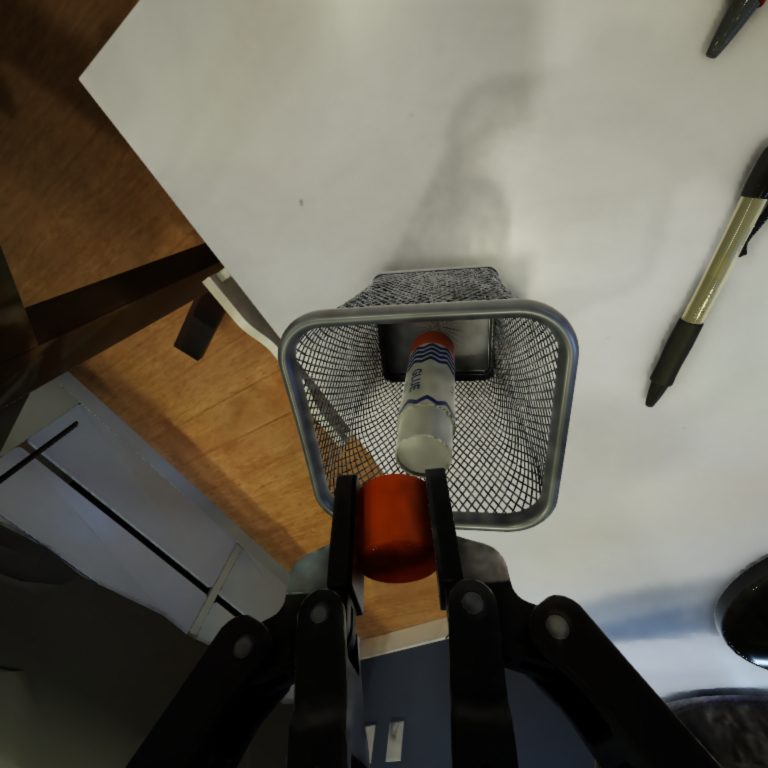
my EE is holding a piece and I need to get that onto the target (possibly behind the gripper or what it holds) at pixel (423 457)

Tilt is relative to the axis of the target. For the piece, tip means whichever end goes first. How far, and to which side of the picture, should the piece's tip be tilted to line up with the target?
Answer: 10° to the right
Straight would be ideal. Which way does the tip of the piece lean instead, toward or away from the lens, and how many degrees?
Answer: Toward the lens, 8°
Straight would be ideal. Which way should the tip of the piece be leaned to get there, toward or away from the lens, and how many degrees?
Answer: Away from the lens, 8°
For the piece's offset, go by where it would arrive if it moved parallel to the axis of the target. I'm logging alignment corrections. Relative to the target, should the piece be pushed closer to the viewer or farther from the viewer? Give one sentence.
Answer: It should be pushed farther from the viewer.
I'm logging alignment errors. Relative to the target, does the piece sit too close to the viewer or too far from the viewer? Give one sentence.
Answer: It sits too close to the viewer.
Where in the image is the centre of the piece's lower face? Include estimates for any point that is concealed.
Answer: (395, 497)
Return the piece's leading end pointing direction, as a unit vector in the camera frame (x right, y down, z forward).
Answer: [-0.02, -0.64, 0.77]
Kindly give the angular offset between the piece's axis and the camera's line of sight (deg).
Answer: 56°
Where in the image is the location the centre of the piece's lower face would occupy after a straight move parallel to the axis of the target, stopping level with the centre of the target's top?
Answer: (402, 451)
